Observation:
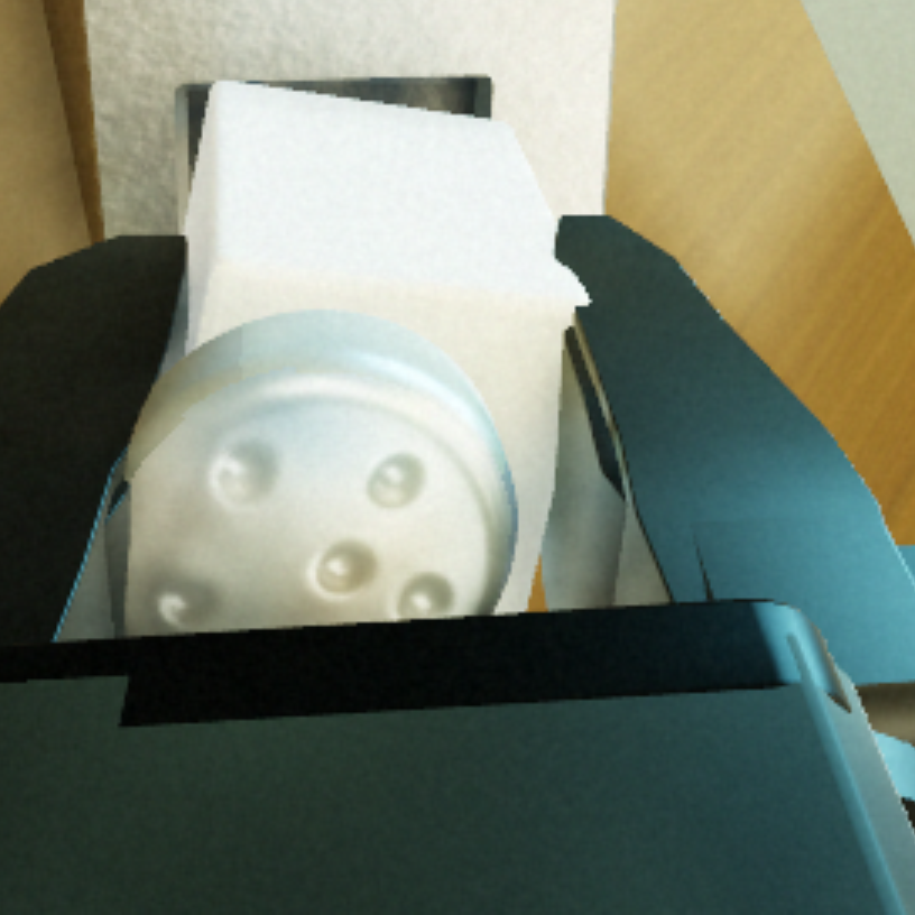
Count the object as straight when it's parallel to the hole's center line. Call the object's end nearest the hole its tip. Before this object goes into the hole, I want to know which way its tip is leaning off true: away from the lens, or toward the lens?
Away from the lens
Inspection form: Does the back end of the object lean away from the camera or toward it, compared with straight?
The back end leans 9° toward the camera.
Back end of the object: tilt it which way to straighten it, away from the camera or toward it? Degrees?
Away from the camera, 9°
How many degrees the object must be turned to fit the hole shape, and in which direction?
11° counterclockwise
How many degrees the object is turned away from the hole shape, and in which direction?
11° clockwise
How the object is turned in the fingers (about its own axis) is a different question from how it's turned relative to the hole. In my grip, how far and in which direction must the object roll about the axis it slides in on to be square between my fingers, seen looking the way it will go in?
9° counterclockwise
